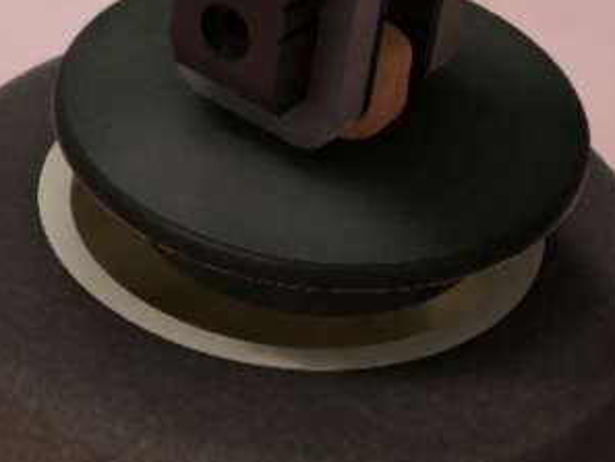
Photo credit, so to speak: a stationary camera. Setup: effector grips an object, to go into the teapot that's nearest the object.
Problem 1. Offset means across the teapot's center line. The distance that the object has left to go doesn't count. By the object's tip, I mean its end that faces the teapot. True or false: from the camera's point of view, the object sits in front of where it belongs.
True

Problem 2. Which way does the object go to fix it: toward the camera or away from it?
Away from the camera, 3.5 mm.

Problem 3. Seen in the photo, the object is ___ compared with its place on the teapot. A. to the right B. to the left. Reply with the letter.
A

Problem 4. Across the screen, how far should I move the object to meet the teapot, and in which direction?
2.0 mm to the left
